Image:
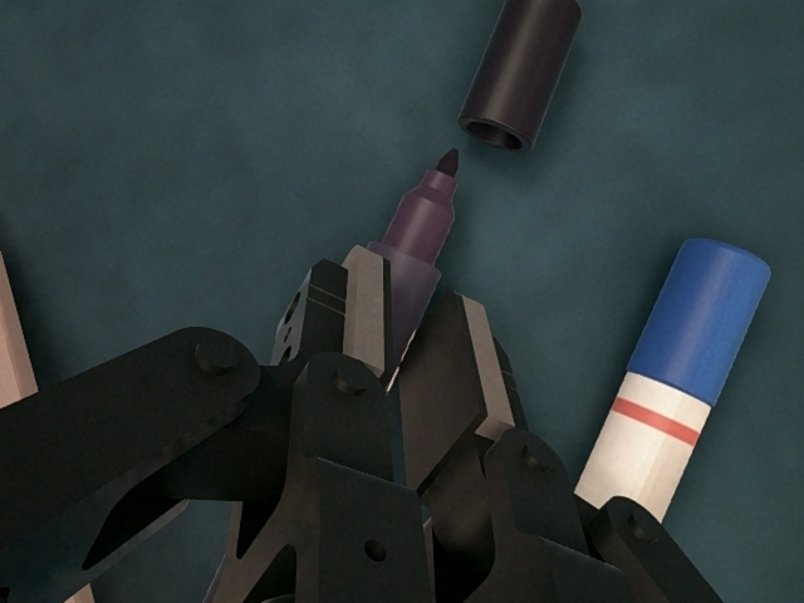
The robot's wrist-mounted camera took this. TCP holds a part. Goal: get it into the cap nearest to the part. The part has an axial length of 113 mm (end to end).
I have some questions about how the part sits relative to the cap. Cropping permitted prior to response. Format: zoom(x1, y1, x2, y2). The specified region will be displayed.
zoom(340, 50, 590, 300)
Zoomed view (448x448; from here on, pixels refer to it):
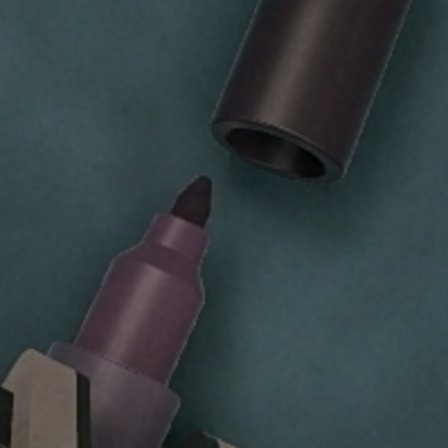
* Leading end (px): [206, 177]
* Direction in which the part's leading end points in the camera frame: [0.41, -0.91, 0.07]
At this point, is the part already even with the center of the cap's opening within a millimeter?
No
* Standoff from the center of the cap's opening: 6.9 mm
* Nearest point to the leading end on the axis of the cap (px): [254, 205]
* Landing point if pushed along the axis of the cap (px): [227, 123]
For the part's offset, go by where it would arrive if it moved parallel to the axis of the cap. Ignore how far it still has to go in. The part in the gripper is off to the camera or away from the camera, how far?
To the camera, 4.0 mm.
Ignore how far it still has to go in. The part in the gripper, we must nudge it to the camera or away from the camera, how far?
Away from the camera, 4.0 mm.
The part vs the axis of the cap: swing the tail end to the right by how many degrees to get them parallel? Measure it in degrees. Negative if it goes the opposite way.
3
